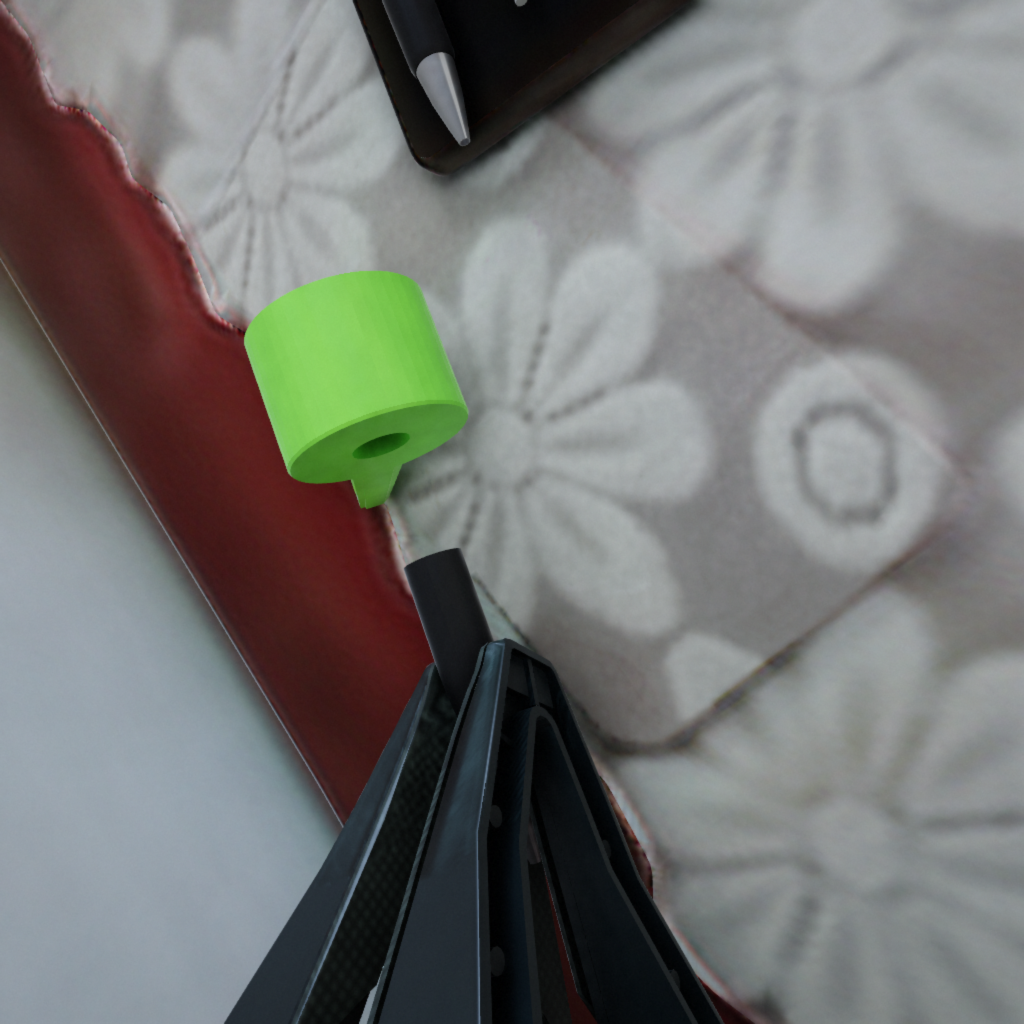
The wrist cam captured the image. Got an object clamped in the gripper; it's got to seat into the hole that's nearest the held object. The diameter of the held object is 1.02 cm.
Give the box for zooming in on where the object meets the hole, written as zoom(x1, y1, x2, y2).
zoom(210, 280, 680, 750)
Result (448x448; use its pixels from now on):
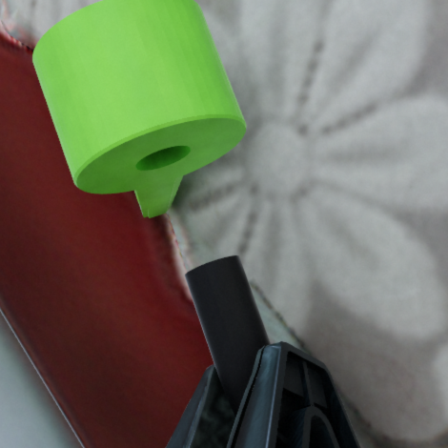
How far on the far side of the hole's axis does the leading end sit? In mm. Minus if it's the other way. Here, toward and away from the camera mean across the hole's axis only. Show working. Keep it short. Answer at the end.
Leading end at (212, 266), hole at (163, 158)
Gap along the axis ≈ 24.2 mm
Pushed straight in, it lands at (166, 141)
Its miss has a component of 14.4 px nearer to the camera
Scale that way ≈ 1.62 px/mm
Offset = 14.4 / 1.62 = 8.9 mm
Final answer: -8.9
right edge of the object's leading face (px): (239, 256)
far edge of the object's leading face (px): (213, 270)
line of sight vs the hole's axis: 73°
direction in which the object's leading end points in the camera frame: [-0.34, -0.92, 0.18]
